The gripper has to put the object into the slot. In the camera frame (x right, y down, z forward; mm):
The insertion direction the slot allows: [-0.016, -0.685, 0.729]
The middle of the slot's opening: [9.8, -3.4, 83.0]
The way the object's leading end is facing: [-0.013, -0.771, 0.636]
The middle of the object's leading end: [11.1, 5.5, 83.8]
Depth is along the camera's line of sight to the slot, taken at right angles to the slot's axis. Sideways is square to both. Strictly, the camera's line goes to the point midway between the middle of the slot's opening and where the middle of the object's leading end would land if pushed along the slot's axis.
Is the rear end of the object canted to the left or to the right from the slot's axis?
left
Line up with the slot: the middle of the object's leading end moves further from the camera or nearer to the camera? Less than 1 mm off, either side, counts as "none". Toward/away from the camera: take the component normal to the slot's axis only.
nearer
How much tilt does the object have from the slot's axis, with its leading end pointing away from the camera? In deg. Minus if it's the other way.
-7
